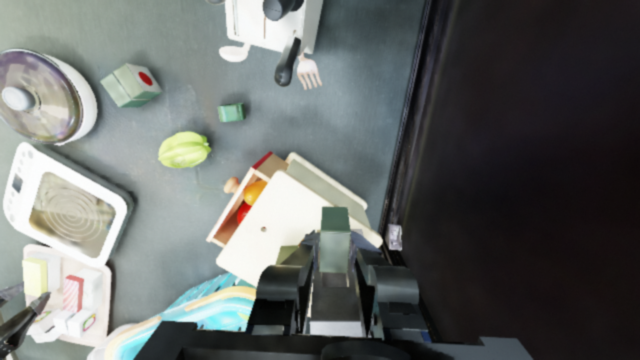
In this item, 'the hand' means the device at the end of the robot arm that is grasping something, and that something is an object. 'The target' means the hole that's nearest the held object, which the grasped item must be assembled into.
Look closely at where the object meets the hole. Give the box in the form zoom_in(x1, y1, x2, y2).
zoom_in(260, 170, 420, 330)
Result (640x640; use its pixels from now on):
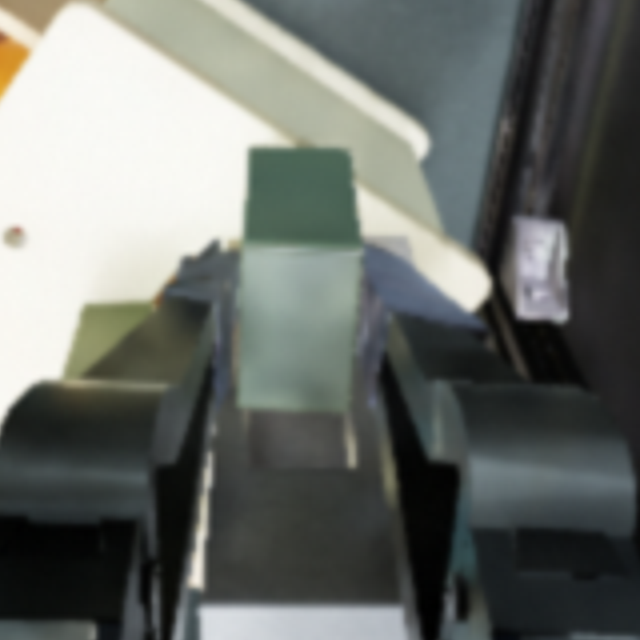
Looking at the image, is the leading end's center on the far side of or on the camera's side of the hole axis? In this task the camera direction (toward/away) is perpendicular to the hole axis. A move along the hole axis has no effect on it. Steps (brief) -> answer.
Leading end at x=292, y=347, hole at x=296, y=401
Gap along the axis ≈ 19.0 mm
Pushed straight in, it lands at x=294, y=423
Its miss has a component of 22.1 px towards the camera
Scale that way ≈ 3.2 px/mm
Offset = 22.1 / 3.2 = 6.9 mm
Answer: Camera's side
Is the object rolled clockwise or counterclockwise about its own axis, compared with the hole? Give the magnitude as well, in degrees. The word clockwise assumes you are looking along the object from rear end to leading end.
1° clockwise
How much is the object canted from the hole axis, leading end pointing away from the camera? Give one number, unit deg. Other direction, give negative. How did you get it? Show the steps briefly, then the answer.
If it were straight, the object would be seen about 54° from end-on
It's seen about 50° from end-on
Its rear end leans 54 - 50 = 4° towards the camera, so its leading end points away from the camera
Answer: 4
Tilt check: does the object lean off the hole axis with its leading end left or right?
Left
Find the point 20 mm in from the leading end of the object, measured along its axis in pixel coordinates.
x=297, y=265
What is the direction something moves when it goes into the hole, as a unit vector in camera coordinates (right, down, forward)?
[0.03, 0.95, 0.31]
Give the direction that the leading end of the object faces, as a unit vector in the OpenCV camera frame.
[-0.02, 0.93, 0.38]
